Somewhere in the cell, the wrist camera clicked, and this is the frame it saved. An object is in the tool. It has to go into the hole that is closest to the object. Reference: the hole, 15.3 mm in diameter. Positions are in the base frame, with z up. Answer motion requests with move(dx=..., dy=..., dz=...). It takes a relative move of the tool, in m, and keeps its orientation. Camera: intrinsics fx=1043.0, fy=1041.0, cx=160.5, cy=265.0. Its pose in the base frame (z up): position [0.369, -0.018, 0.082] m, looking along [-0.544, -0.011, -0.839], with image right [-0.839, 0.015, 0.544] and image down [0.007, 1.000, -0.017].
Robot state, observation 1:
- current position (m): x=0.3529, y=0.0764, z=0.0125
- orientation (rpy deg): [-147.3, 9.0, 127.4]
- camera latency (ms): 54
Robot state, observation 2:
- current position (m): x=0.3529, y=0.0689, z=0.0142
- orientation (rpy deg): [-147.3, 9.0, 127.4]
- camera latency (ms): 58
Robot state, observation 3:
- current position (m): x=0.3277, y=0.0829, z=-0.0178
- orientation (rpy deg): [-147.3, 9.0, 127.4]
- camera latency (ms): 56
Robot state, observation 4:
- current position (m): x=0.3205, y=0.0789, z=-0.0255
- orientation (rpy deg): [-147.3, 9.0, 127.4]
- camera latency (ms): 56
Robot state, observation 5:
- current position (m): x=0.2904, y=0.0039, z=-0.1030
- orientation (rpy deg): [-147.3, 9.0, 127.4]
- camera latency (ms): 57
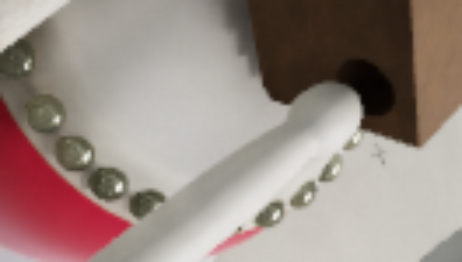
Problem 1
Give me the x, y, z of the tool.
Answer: x=0.2904, y=0.0039, z=-0.1030
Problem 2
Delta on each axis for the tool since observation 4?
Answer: x=-0.0301, y=-0.0750, z=-0.0775
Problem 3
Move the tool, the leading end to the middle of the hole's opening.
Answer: move(dx=-0.0019, dy=-0.0016, dz=0.0020)
